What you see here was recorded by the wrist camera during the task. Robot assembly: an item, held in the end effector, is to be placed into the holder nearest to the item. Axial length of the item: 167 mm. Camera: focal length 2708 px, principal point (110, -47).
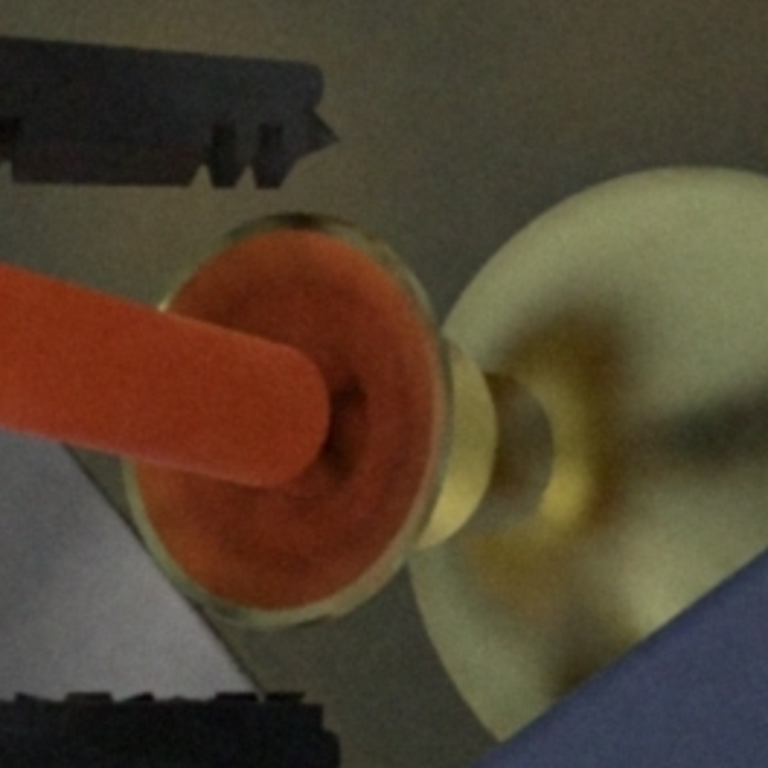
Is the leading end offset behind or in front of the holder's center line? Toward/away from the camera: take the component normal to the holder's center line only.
in front
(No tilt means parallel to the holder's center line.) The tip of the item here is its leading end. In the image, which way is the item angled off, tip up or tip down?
Tip down
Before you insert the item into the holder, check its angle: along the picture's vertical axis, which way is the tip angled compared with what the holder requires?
Down
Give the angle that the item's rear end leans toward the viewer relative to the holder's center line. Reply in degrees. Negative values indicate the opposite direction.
+2.2
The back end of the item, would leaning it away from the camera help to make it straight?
Yes
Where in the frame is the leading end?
(275, 417)
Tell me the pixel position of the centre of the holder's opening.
(274, 417)
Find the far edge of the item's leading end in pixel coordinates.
(219, 407)
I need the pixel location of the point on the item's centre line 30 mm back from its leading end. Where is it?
(46, 357)
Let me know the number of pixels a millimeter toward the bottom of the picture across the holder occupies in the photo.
12.0
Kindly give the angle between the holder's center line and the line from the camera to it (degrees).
37.5°
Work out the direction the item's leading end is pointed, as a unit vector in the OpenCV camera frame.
[0.61, 0.27, 0.74]
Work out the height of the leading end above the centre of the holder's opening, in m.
0.0062 m
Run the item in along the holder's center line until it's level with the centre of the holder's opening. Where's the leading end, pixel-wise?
(320, 424)
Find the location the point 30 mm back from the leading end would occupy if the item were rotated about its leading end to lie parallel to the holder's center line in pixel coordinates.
(31, 374)
